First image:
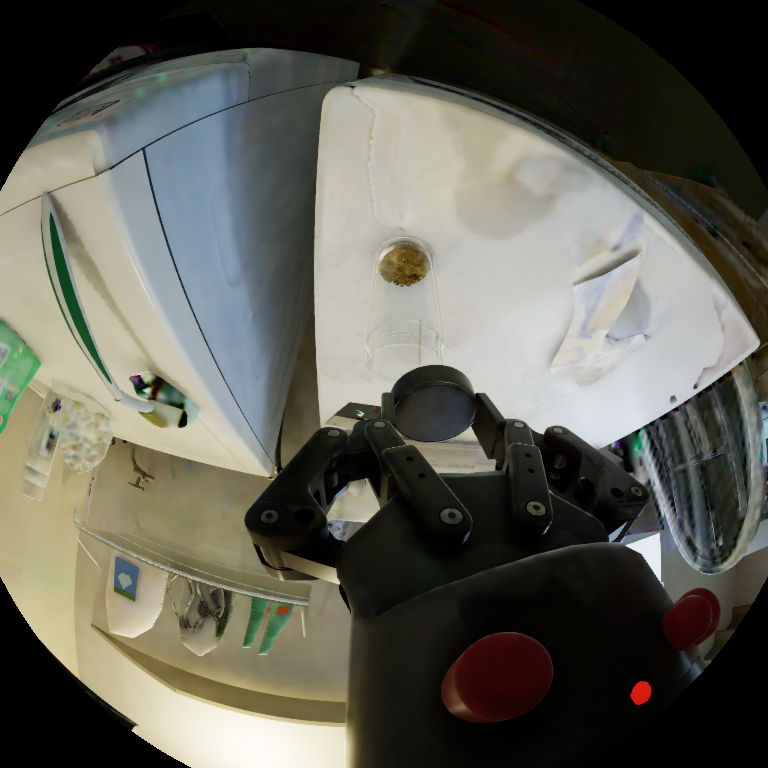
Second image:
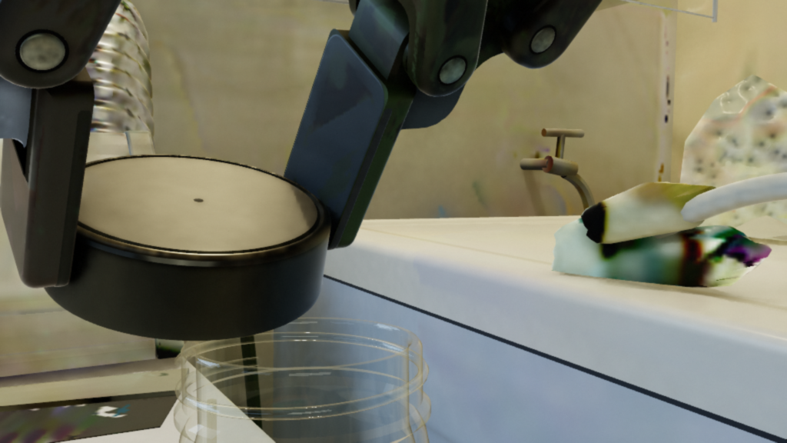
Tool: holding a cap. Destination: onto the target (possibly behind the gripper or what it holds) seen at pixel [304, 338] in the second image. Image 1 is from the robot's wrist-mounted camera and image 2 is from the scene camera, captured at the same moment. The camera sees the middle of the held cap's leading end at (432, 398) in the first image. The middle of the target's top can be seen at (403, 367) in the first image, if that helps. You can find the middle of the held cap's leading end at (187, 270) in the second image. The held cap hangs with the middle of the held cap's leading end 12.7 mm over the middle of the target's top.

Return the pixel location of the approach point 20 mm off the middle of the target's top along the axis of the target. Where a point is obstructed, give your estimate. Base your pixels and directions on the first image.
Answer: (402, 397)
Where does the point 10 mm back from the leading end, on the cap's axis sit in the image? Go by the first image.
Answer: (434, 410)
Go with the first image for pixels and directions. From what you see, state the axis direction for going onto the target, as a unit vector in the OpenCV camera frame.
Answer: [0.06, -0.86, 0.51]
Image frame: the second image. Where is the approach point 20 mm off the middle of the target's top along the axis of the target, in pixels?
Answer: (305, 232)
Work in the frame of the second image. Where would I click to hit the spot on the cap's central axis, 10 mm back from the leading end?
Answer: (191, 220)
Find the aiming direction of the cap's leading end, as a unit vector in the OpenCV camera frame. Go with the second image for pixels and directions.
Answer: [-0.18, 0.92, 0.36]
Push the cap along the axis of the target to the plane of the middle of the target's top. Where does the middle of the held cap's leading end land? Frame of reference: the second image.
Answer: (187, 337)
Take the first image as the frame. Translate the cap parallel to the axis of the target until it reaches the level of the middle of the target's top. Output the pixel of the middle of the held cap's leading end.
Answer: (431, 380)
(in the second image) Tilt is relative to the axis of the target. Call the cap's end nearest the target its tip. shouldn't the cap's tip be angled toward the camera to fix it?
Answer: yes
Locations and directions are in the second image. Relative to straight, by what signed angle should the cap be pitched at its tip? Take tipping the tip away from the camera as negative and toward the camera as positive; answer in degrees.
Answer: +19°
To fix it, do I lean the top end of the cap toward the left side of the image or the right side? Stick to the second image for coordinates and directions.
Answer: Left side
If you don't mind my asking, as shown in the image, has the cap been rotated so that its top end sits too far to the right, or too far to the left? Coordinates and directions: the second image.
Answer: Its top end sits 6° too far to the right.
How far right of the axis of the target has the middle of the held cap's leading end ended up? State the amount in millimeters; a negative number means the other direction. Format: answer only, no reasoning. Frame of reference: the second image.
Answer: -21.5
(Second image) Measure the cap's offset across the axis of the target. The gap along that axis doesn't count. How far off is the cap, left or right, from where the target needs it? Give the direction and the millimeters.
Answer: 21.5 mm left
